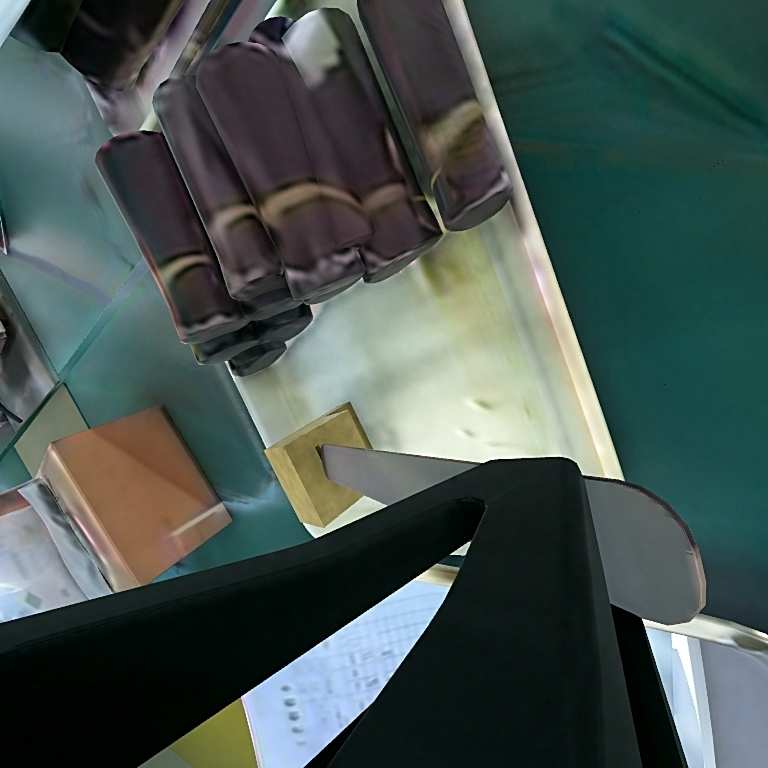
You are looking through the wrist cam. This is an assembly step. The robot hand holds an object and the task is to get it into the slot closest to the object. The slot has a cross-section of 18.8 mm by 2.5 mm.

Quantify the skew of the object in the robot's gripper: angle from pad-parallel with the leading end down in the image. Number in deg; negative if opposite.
0

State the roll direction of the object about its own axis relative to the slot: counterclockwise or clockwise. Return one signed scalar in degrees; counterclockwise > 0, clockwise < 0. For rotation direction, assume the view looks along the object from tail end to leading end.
-17

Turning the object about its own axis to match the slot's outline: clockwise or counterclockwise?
counterclockwise

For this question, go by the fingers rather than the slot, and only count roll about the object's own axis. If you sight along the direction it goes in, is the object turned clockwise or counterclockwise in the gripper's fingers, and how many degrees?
Clockwise, 18 degrees

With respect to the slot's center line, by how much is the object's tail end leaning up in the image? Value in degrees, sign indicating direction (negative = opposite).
-6

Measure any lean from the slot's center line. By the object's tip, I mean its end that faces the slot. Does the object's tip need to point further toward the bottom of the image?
Yes

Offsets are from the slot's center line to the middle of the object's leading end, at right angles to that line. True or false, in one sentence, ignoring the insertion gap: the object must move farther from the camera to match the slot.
True, it must move farther from the camera.

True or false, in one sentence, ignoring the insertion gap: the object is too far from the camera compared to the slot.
False, it is not too far from the camera.

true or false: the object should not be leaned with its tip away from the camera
true
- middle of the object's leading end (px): [322, 460]
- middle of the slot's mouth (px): [324, 461]
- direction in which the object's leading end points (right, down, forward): [-0.44, 0.12, 0.89]
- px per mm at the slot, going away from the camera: 1.7
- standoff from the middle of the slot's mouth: 8 mm
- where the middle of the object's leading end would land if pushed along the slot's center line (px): [315, 461]
